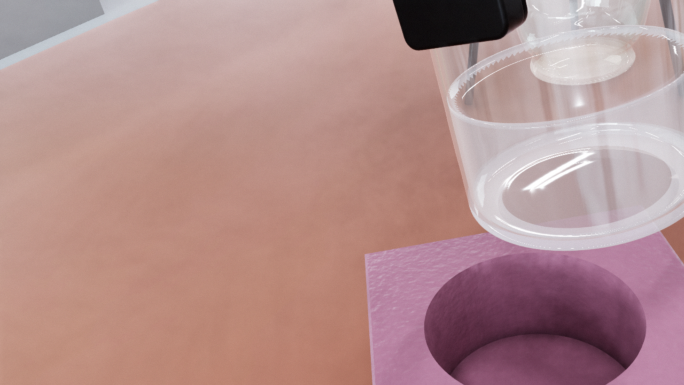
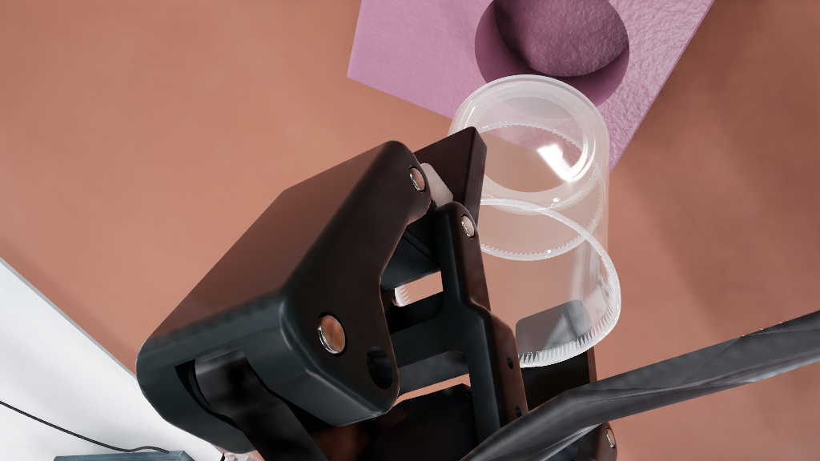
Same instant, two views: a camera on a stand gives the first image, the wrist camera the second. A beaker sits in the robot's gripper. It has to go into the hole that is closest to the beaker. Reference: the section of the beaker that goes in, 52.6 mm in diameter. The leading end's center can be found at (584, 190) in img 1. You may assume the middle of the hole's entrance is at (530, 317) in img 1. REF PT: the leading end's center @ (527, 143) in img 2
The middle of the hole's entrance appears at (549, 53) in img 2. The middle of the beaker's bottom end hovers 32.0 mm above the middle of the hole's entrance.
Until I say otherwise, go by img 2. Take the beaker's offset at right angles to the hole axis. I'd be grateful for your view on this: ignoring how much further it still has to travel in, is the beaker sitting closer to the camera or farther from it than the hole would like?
farther

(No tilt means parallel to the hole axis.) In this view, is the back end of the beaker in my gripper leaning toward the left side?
No

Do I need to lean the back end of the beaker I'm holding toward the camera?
No.

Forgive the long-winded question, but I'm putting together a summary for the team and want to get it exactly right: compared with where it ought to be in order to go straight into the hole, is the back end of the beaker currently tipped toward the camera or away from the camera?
Toward
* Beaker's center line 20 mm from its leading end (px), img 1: (571, 111)
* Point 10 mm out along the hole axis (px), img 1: (527, 287)
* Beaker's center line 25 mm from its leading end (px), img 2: (520, 187)
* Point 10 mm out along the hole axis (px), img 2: (544, 67)
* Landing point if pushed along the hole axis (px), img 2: (544, 93)
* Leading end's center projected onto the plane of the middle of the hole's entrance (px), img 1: (588, 296)
